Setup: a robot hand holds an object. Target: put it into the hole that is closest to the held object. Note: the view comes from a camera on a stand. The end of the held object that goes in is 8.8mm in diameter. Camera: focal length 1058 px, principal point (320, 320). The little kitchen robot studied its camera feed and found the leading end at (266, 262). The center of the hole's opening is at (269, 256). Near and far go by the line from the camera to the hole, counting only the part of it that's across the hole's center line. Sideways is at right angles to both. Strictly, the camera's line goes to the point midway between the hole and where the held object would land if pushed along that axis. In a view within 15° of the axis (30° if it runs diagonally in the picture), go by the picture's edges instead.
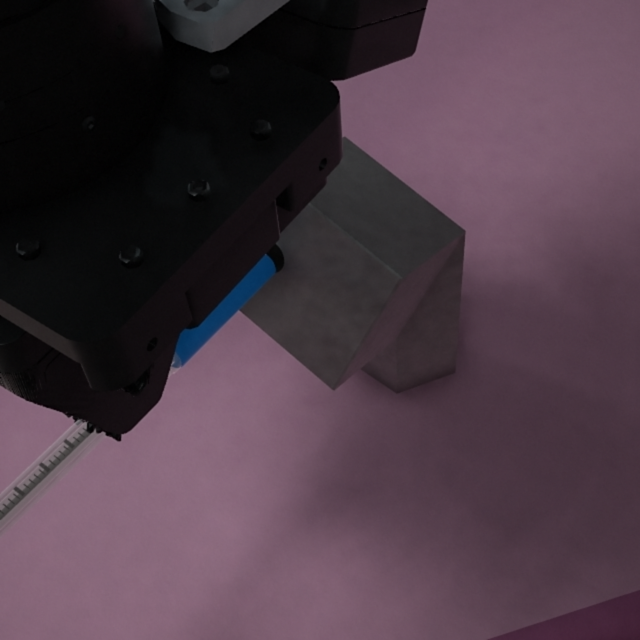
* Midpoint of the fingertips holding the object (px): (124, 407)
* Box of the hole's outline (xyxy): [255, 240, 284, 273]
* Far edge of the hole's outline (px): (259, 263)
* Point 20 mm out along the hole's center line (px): (225, 283)
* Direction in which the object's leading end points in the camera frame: [0.58, -0.61, 0.54]
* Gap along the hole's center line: 1 mm
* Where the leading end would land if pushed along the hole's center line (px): (268, 261)
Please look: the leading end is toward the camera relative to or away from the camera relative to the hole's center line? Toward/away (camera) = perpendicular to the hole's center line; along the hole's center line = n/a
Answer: Away
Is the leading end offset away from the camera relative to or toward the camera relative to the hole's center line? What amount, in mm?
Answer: 1 mm away
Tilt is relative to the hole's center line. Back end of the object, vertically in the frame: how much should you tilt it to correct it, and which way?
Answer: 10°, up
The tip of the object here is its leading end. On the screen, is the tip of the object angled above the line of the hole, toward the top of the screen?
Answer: Yes
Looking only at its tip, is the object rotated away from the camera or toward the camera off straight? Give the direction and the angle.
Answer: Toward the camera, 13°
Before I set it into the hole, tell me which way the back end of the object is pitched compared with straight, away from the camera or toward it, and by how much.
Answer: Away from the camera by 13°
